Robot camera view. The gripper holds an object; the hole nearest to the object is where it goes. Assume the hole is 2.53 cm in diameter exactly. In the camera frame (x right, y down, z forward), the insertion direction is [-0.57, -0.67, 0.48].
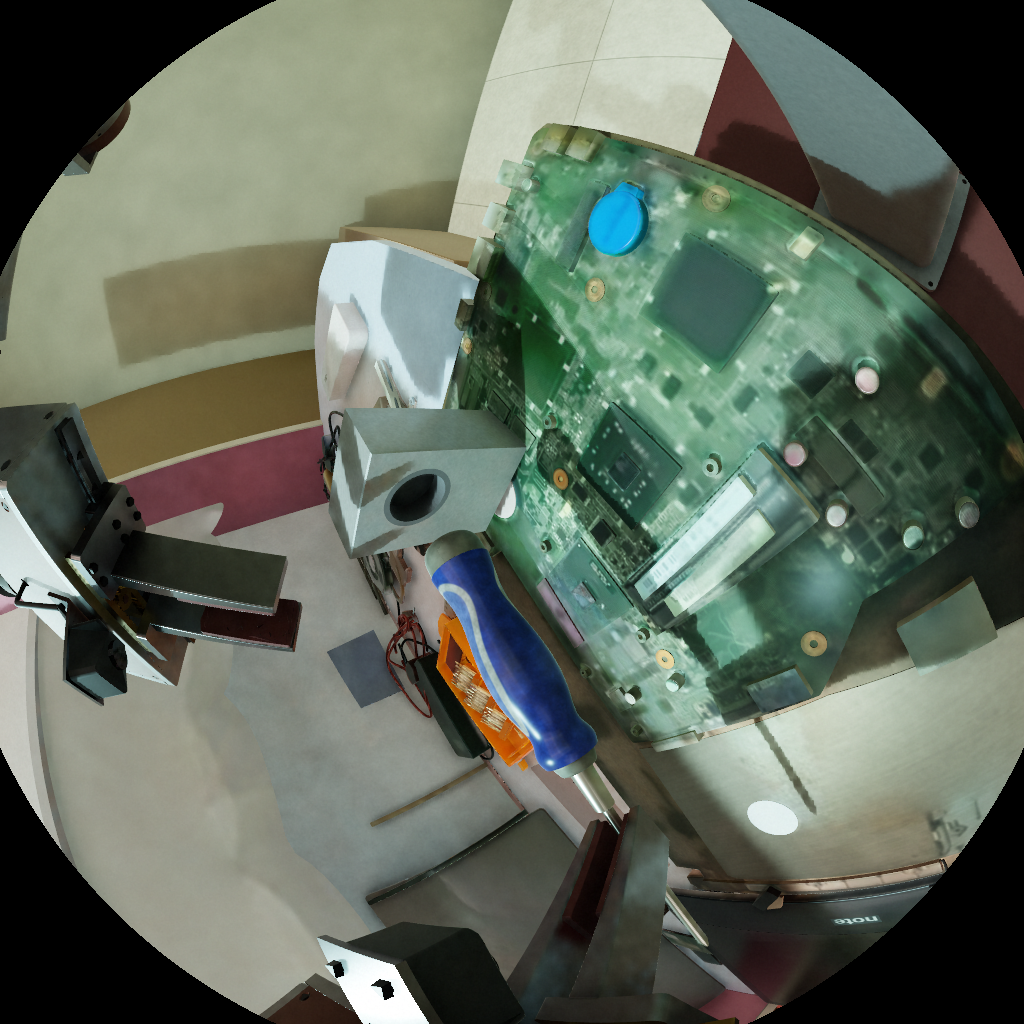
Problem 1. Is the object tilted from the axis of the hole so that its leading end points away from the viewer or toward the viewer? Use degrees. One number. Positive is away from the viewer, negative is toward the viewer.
-7

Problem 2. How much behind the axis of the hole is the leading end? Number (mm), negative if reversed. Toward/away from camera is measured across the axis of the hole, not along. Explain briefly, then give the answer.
Leading end at (445, 539), hole at (418, 498)
Gap along the axis ≈ 23.4 mm
Pushed straight in, it lands at (418, 499)
Its miss has a component of 0.1 px away from the viewer
Scale that way ≈ 1.53 px/mm
Offset = 0.1 / 1.53 = 0.1 mm
So: 0.1

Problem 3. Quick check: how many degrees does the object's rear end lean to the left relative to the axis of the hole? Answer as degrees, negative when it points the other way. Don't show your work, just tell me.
6

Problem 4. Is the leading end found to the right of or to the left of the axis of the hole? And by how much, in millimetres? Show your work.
Leading end at (445, 539), hole at (418, 498)
Gap along the axis ≈ 23.4 mm
Pushed straight in, it lands at (418, 499)
Its miss has a component of 0.2 px to the left
Scale that way ≈ 2.46 px/mm
Offset = 0.2 / 2.46 = 0.1 mm
So: left, 0.1 mm
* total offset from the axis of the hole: 0.1 mm
